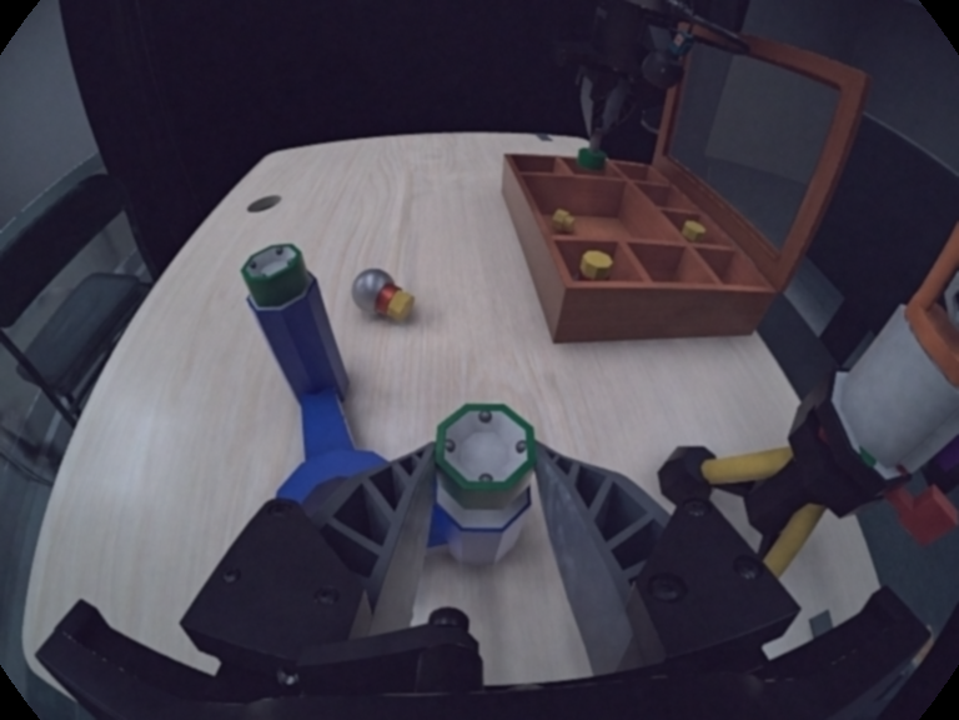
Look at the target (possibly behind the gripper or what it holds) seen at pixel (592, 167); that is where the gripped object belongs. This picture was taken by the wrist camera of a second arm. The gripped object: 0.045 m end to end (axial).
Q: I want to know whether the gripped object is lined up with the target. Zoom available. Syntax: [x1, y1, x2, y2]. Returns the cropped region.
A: [540, 100, 680, 240]
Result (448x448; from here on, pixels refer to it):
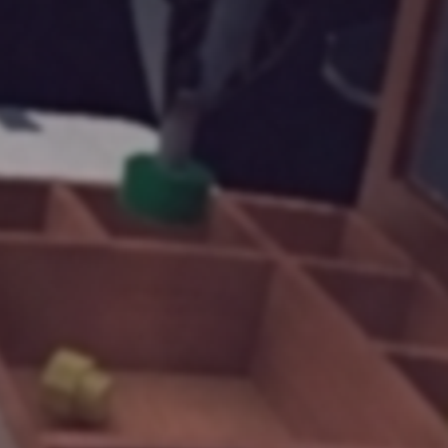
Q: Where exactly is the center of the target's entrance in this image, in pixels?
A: (166, 216)
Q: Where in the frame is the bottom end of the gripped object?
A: (162, 210)
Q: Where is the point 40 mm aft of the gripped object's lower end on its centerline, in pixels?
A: (181, 105)
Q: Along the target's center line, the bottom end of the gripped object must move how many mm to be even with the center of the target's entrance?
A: 3.3 mm
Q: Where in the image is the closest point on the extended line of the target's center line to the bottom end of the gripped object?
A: (168, 208)
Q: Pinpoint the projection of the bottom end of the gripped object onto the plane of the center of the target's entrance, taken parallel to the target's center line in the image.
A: (160, 219)
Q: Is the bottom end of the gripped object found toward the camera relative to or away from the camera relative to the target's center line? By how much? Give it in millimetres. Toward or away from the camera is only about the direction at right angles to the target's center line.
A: Can't tell exactly from this view: probably between 17.0 mm toward and 2.0 mm away. A closer look or another angle would help.
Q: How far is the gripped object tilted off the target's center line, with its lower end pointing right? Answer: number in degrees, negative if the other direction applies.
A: -0.6
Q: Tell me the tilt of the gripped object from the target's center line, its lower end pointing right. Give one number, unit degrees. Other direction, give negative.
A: -0.6
